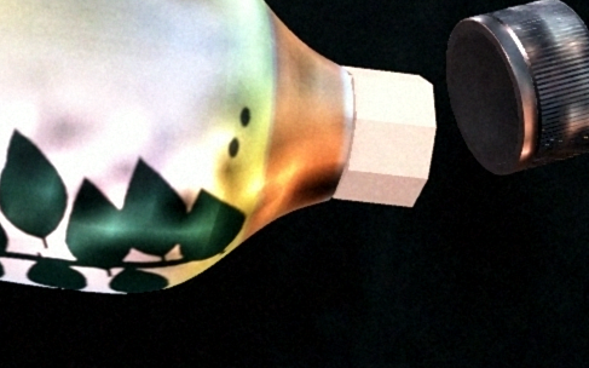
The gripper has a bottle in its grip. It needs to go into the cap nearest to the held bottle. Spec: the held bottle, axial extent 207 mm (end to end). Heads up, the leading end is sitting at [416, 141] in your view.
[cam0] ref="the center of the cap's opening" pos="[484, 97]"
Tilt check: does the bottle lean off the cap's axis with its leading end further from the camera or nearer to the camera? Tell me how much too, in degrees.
nearer, 7.1°
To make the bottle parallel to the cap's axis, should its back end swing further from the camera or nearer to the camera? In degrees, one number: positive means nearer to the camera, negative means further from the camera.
+7.1
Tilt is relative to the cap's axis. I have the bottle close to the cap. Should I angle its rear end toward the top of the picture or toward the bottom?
Bottom
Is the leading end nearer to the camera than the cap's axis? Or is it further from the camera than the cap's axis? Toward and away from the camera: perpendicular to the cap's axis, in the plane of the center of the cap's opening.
nearer
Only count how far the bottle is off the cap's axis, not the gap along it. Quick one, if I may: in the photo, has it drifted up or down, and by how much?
Down, 4.6 mm
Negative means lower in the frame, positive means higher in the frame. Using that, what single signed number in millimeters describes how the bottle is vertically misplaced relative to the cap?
-4.6 mm
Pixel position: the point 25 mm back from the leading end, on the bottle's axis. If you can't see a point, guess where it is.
[287, 127]
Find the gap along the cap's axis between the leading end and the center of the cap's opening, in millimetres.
19.1 mm
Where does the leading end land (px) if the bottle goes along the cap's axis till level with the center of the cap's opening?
[505, 117]
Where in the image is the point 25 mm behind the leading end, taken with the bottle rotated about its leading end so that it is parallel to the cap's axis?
[296, 173]
